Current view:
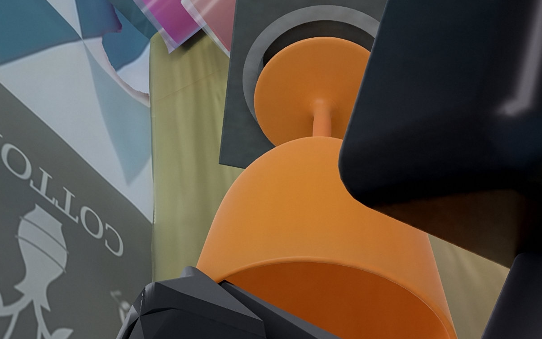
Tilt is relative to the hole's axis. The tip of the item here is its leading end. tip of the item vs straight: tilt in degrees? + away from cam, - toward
+2.5°
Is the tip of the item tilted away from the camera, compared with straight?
Yes
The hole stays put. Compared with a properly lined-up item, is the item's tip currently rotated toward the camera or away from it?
The tip is rotated 2.5° away from the camera.
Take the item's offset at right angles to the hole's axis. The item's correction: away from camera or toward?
Toward the camera.
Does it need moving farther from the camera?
No.
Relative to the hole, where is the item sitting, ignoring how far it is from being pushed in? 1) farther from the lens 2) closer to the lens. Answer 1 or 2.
1
